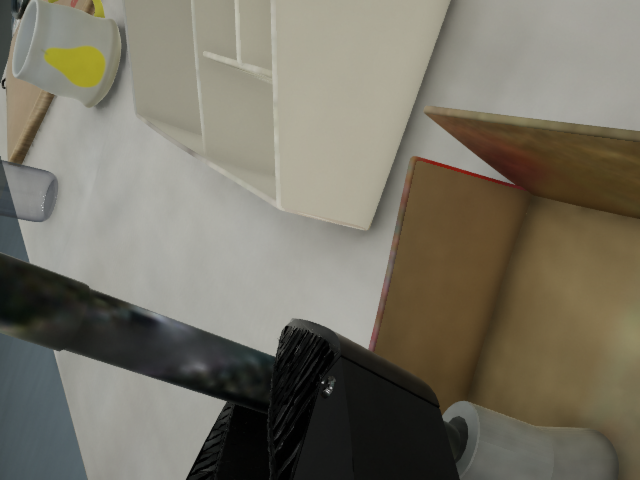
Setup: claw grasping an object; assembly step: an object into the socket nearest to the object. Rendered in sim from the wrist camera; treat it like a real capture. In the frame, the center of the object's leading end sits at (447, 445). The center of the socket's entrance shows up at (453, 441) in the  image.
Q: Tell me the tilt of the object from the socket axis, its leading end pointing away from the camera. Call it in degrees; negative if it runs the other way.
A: 15
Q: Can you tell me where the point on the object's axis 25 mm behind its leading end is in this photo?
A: (388, 425)
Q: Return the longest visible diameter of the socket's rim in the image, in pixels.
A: 52
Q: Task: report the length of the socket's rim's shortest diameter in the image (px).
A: 26
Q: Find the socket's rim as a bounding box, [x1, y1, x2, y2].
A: [439, 416, 468, 466]
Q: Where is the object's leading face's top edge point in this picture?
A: (453, 424)
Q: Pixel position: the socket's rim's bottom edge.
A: (446, 466)
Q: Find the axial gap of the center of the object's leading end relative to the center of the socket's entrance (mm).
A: 1.6
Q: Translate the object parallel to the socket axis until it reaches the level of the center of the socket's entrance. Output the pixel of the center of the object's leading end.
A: (451, 447)
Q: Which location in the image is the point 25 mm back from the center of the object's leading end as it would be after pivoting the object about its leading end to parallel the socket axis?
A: (377, 422)
